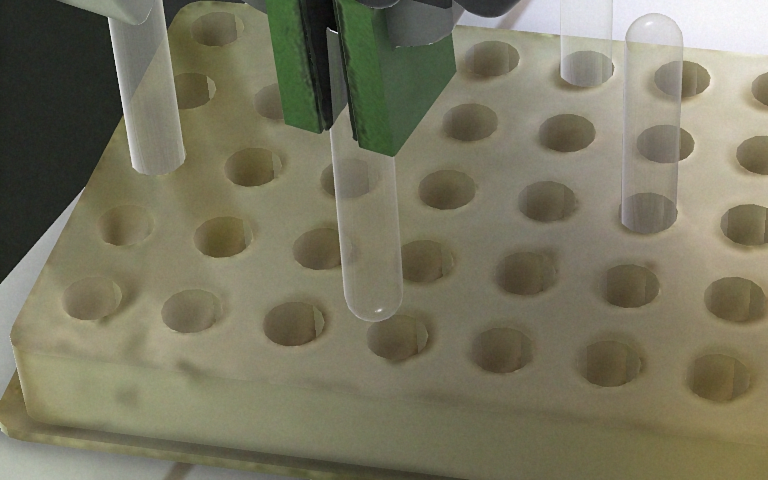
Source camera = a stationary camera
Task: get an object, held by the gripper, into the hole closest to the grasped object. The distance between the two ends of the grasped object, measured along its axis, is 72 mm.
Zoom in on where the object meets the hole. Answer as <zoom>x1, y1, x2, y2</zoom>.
<zoom>190, 110, 560, 480</zoom>
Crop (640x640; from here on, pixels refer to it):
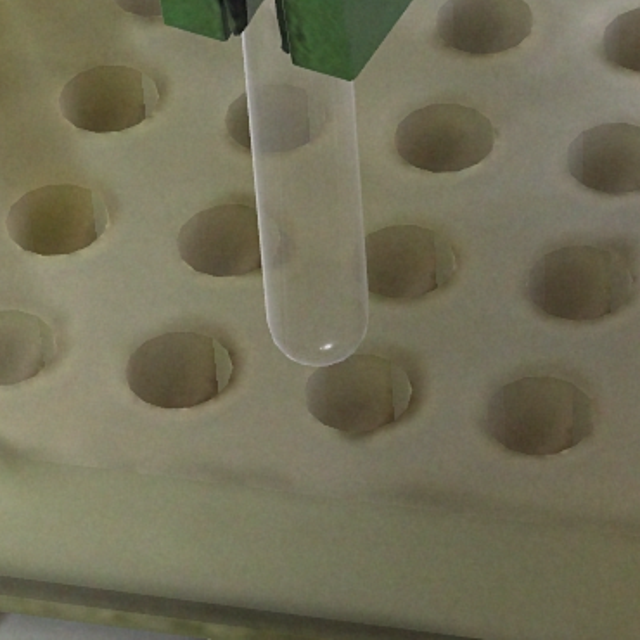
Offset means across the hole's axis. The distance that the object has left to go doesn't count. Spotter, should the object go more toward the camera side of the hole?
No
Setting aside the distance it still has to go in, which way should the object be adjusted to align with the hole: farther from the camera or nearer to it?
Farther
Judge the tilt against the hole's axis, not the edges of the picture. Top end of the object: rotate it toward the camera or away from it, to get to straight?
Toward
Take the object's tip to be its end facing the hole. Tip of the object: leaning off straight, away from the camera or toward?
Toward
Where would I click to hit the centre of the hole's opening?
(357, 392)
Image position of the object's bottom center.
(320, 352)
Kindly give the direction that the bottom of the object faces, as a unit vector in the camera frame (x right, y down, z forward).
[0.05, 0.74, 0.67]
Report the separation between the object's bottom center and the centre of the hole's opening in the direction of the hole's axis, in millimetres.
10 mm
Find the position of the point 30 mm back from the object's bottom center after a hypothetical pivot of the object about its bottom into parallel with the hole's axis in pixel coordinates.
(305, 156)
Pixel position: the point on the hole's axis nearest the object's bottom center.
(353, 329)
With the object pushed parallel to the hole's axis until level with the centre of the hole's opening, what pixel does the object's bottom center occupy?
(325, 415)
